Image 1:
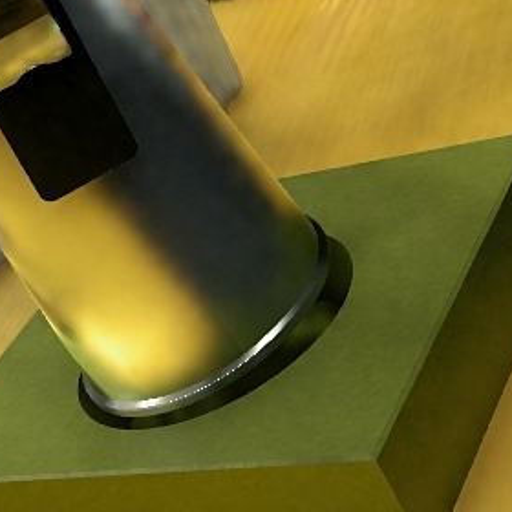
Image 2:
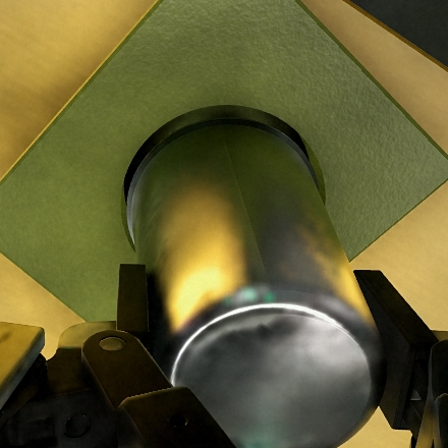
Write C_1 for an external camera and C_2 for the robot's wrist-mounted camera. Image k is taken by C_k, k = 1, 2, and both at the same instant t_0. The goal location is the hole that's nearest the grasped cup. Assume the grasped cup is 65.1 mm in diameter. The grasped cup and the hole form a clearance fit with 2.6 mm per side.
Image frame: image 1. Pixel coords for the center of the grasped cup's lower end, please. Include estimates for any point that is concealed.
(206, 310)
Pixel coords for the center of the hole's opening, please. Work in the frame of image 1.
(213, 323)
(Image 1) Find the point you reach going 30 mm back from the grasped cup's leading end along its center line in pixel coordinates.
(136, 212)
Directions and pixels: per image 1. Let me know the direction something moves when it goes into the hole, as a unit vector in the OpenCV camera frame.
[0.45, 0.83, 0.33]
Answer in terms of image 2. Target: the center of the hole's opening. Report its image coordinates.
(221, 206)
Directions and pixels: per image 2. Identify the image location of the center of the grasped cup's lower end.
(221, 209)
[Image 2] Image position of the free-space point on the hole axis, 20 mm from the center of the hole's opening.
(227, 227)
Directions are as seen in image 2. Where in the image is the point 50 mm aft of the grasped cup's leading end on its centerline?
(242, 287)
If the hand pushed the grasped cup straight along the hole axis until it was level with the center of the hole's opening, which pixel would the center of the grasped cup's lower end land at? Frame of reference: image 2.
(220, 205)
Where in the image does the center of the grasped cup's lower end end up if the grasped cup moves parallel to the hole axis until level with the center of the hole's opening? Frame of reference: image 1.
(213, 323)
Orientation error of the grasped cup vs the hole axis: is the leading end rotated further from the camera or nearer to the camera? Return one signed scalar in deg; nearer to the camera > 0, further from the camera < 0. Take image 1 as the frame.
-2
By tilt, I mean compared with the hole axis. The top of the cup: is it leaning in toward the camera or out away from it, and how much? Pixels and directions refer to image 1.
In toward the camera, 2 degrees
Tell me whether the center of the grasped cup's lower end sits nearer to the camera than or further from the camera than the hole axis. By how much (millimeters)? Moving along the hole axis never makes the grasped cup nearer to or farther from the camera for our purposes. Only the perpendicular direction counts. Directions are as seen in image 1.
further, 0.3 mm
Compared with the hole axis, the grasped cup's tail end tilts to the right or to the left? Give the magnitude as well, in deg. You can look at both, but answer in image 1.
left, 5°
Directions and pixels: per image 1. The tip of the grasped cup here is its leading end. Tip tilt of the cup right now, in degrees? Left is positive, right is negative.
-5°
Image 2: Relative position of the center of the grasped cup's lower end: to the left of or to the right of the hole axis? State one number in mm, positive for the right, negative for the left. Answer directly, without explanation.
-0.2
